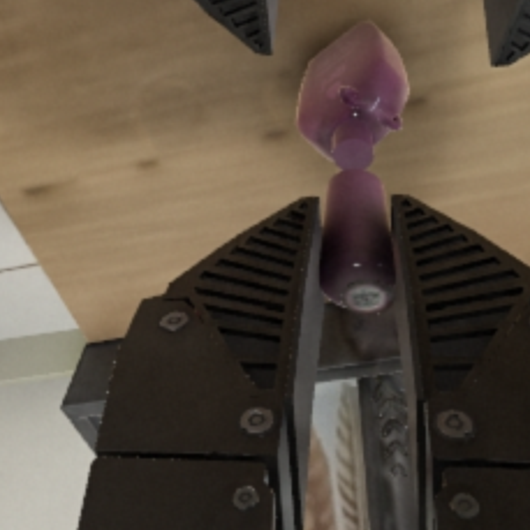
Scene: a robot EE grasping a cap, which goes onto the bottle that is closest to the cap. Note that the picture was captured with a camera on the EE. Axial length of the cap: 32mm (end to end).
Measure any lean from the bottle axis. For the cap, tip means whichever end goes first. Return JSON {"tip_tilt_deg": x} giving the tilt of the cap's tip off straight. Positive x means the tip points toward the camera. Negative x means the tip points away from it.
{"tip_tilt_deg": 3}
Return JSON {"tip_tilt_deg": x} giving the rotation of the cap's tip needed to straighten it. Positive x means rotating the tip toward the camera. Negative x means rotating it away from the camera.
{"tip_tilt_deg": -3}
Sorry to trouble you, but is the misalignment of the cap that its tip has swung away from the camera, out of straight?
No
